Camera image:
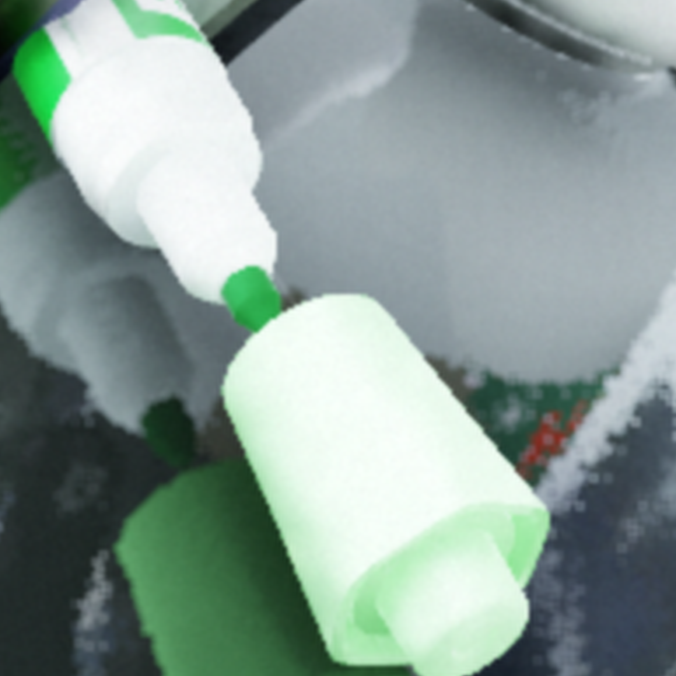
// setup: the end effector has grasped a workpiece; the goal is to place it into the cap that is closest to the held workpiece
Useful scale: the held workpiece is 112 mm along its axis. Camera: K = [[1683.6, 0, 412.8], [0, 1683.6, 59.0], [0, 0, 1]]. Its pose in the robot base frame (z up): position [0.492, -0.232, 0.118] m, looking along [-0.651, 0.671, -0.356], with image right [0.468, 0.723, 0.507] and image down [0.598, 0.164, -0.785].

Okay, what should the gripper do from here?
It's lined up and straight, so push it straight in.
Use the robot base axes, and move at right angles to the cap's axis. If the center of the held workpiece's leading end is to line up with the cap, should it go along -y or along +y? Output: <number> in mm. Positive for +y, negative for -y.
0
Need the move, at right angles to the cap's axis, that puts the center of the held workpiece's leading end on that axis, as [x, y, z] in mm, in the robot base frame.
[0.0, 0.1, 1.6]
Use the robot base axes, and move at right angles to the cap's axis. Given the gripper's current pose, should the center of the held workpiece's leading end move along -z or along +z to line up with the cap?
+z
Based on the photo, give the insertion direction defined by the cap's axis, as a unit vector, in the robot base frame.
[1.00, 0.00, 0.00]
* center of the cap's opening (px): (307, 361)
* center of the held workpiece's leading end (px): (272, 333)
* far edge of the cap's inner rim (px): (331, 401)
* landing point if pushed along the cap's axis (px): (297, 375)
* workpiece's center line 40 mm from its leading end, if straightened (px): (107, 51)
